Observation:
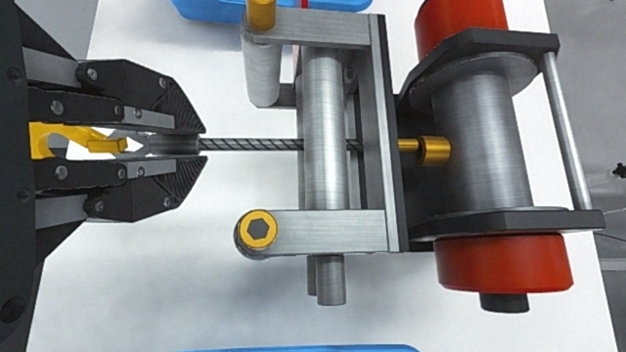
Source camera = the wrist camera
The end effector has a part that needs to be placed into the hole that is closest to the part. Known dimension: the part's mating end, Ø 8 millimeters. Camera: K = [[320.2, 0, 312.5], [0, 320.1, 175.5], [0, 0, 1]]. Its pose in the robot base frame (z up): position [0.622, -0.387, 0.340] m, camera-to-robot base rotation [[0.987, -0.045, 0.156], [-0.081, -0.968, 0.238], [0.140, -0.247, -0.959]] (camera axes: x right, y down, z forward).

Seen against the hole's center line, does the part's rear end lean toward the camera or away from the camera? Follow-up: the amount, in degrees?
toward, 1°

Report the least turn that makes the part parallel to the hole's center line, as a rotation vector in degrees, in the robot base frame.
[0, -1, -1]

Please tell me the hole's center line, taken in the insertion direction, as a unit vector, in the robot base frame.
[1.00, -0.06, 0.01]

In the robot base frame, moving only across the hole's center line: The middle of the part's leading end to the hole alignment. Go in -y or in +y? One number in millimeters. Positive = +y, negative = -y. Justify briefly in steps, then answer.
Move down in the image ≈ 3.9 mm, along [-0.05, -0.94, -0.34]
Move away from the camera ≈ -0.1 mm, along [0.03, 0.34, -0.94]
y: 3.9 × -0.94 + -0.1 × 0.34 = -3.7 mm
Final answer: -3.7

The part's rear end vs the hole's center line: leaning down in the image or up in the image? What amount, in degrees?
down, 1°
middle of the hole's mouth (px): [419, 151]
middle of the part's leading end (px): [416, 145]
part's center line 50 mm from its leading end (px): [344, 144]
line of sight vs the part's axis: 64°
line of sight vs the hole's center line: 64°
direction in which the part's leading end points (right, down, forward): [0.99, -0.01, 0.15]
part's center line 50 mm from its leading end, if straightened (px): [343, 143]
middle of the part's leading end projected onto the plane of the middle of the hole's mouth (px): [419, 145]
